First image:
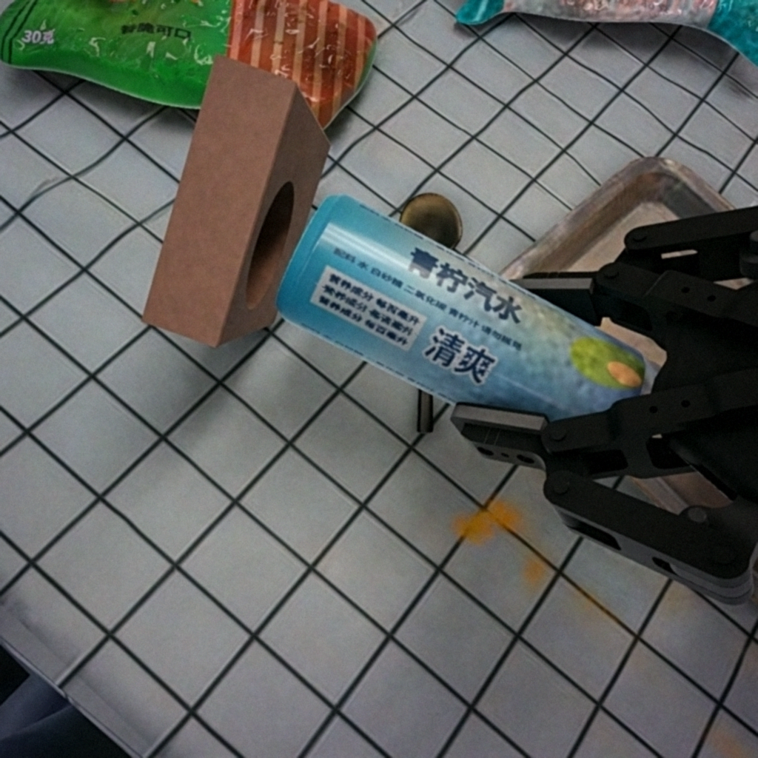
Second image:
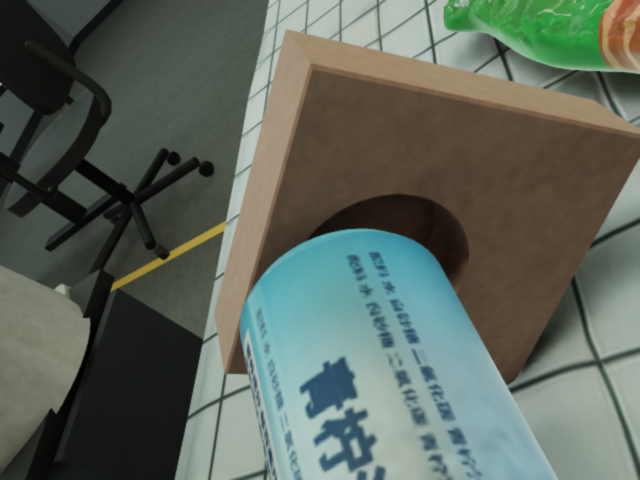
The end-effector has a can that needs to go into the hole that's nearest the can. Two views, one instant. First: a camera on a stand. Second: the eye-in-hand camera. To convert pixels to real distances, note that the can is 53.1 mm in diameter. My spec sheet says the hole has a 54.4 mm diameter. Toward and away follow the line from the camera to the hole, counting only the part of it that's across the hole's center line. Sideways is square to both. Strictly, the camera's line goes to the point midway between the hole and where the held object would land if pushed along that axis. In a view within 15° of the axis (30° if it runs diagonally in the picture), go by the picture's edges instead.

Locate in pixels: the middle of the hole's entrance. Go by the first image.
(271, 246)
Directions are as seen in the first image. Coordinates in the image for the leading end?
(302, 251)
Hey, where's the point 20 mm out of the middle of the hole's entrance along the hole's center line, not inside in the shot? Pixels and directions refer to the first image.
(316, 262)
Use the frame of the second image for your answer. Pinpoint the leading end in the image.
(339, 297)
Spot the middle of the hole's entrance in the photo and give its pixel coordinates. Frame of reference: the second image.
(380, 277)
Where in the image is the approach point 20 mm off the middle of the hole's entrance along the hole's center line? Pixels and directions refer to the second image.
(404, 321)
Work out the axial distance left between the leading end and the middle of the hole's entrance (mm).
15.9 mm
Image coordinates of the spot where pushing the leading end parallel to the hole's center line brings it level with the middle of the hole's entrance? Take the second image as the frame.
(324, 262)
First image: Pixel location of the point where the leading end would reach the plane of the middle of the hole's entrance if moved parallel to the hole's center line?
(263, 237)
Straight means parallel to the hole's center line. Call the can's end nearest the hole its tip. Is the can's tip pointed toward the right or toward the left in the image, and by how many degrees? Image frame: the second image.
Toward the right, 3.0°
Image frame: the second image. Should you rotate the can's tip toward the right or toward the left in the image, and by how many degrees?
Toward the left, 3.0°
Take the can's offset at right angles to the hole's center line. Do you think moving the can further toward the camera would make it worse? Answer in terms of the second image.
Yes
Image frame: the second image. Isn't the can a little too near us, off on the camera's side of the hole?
Yes
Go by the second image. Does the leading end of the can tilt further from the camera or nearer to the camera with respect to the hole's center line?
nearer
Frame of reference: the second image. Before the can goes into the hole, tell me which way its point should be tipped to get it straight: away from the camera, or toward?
Away
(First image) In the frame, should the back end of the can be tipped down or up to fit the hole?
up
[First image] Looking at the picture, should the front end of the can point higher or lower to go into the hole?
lower
